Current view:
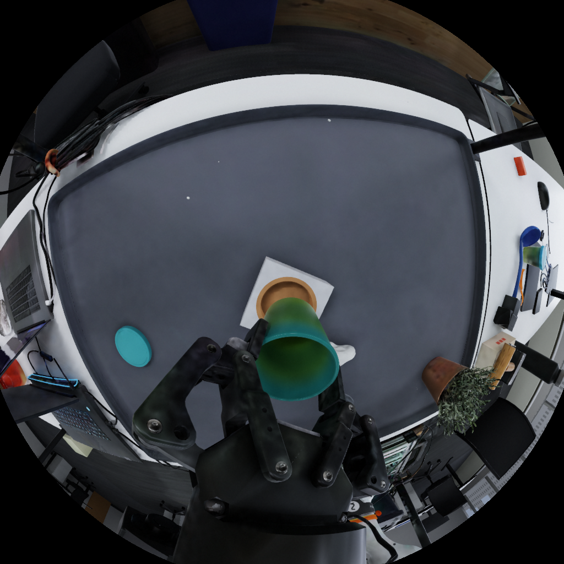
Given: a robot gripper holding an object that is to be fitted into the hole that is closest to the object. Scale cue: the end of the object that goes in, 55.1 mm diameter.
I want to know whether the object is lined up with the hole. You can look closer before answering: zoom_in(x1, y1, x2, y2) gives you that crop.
zoom_in(230, 250, 370, 390)
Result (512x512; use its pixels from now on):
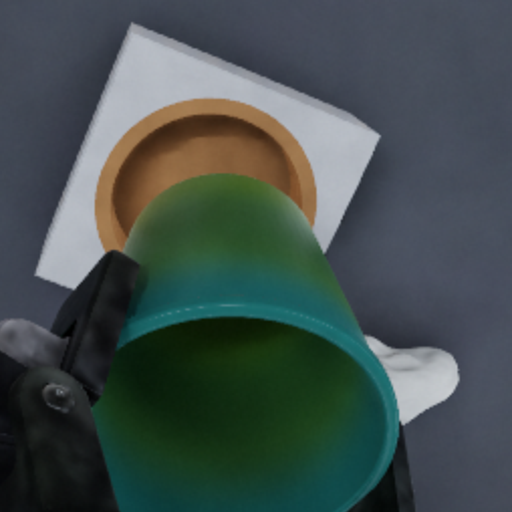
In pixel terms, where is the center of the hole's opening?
x=207, y=208
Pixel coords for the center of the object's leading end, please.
x=221, y=256
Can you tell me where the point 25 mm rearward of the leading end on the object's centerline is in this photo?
x=222, y=305
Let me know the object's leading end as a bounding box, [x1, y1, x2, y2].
[128, 170, 313, 333]
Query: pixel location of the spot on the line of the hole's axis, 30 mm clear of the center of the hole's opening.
x=217, y=243
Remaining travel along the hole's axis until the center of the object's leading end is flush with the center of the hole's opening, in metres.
0.0280 m
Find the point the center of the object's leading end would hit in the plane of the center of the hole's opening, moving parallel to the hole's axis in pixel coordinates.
x=211, y=222
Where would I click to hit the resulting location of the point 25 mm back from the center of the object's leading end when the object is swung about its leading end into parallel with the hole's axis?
x=232, y=295
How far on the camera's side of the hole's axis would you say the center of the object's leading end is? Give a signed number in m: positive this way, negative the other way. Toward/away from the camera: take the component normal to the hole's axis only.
-0.0048
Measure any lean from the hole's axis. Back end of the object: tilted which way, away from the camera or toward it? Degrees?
Away from the camera, 5°
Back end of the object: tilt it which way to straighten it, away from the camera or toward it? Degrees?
Toward the camera, 5°
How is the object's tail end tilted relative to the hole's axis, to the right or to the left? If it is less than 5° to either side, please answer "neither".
left
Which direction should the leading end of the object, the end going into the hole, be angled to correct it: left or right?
left
